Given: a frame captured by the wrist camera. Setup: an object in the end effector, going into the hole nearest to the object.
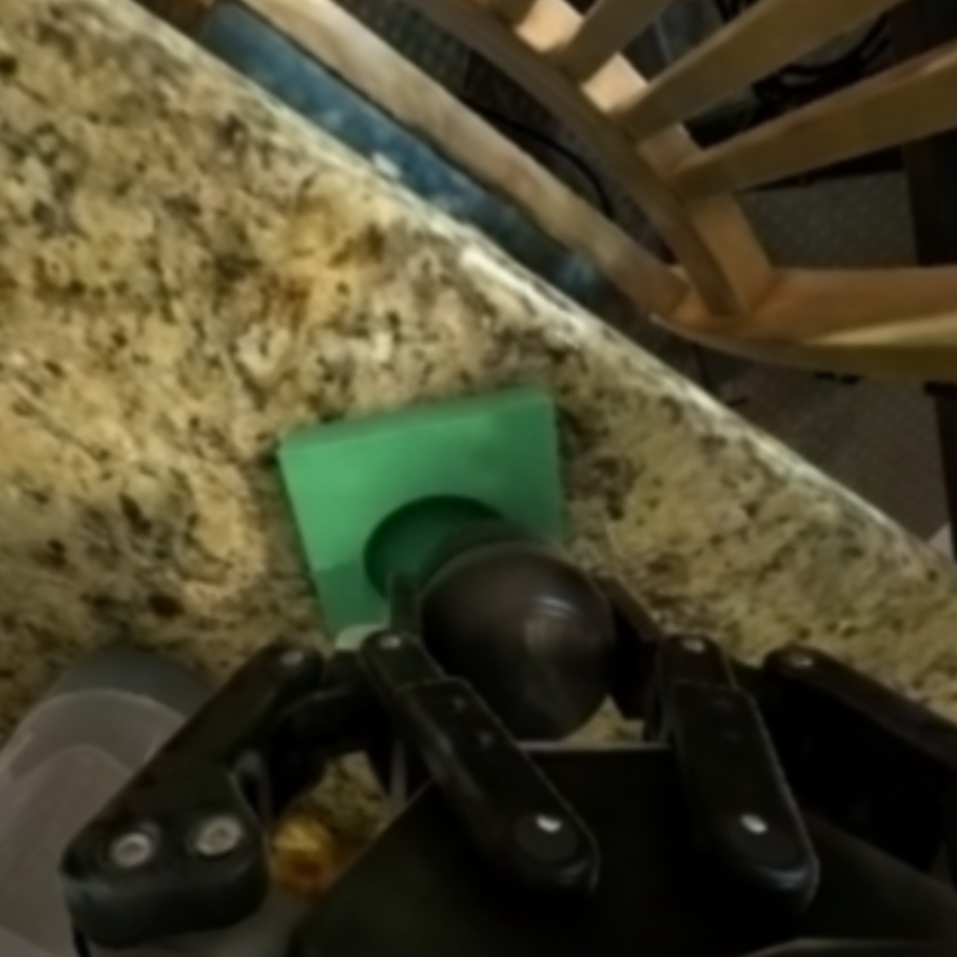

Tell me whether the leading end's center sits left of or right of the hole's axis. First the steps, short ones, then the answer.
Leading end at [493, 594], hole at [443, 573]
Gap along the axis ≈ 20.7 mm
Pushed straight in, it lands at [484, 561]
Its miss has a component of 43.2 px right
Scale that way ≈ 3.15 px/mm
Offset = 43.2 / 3.15 = 13.7 mm
So: right
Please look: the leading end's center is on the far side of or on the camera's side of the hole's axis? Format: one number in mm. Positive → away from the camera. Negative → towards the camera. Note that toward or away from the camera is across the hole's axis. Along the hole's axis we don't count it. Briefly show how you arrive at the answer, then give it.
Leading end at [493, 594], hole at [443, 573]
Gap along the axis ≈ 20.7 mm
Pushed straight in, it lands at [484, 561]
Its miss has a component of 3.9 px towards the camera
Scale that way ≈ 2.75 px/mm
Offset = 3.9 / 2.75 = 1.4 mm
So: -1.4
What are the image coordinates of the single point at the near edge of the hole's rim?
[426, 496]
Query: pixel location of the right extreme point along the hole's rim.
[526, 556]
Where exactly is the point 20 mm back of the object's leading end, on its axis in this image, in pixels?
[505, 632]
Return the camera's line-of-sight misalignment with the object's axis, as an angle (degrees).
31
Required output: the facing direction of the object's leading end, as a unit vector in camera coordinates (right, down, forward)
[-0.03, -0.48, 0.88]
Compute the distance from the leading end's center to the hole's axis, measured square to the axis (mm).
13.8
